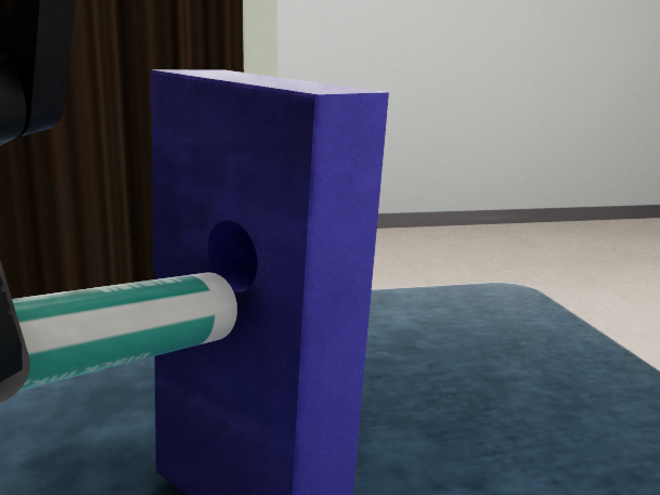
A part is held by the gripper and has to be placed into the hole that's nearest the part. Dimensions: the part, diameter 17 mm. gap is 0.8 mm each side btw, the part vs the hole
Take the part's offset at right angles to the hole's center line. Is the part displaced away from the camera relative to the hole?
Yes
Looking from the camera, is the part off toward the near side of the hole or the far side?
Far side
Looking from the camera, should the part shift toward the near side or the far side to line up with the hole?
Near side
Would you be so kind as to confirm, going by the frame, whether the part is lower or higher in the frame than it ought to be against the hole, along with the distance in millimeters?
Lower, 10.6 mm
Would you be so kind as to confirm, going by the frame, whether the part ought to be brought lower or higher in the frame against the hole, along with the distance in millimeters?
Higher, 10.6 mm
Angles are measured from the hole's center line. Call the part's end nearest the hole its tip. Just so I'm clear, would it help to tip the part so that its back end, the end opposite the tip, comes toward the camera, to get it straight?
No
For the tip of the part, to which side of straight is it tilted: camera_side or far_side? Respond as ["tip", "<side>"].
["tip", "far_side"]
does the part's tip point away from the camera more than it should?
yes
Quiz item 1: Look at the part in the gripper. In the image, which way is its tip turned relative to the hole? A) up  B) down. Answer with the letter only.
B
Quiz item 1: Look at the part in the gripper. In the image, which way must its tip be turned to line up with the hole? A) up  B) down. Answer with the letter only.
A
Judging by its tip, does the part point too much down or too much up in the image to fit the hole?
down
